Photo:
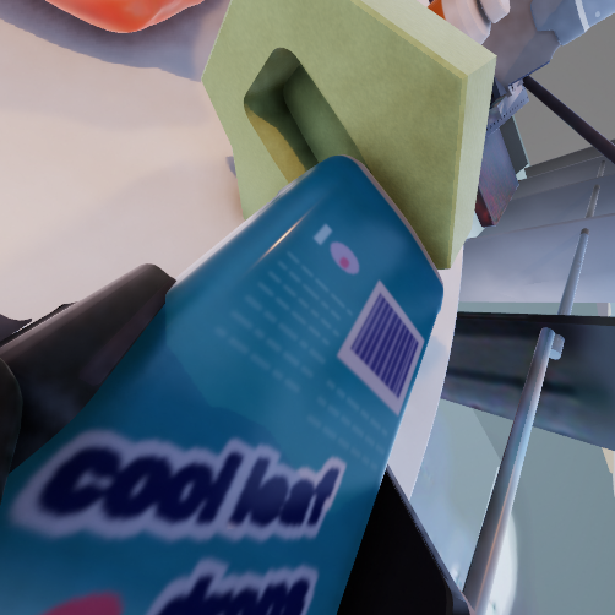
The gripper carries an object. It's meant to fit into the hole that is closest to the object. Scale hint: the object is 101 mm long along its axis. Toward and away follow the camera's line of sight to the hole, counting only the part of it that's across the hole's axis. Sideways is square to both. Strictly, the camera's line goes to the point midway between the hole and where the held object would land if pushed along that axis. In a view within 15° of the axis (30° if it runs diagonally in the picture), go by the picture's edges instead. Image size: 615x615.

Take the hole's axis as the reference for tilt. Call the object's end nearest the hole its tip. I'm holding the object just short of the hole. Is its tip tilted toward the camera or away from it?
Away from the camera.
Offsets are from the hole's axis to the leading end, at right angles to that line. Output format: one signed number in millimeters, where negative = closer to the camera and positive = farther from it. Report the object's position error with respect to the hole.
-5
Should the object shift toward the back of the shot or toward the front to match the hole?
Toward the back
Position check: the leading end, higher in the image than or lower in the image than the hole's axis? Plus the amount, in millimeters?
28 mm lower
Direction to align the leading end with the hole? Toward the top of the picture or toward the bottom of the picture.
up
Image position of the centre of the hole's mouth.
[319, 170]
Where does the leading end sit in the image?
[374, 233]
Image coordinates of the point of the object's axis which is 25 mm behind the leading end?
[337, 289]
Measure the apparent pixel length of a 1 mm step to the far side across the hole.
1.9
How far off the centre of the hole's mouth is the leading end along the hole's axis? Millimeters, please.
4 mm
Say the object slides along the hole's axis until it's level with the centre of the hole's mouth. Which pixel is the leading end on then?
[380, 227]
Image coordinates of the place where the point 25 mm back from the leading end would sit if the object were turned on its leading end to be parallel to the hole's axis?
[328, 284]
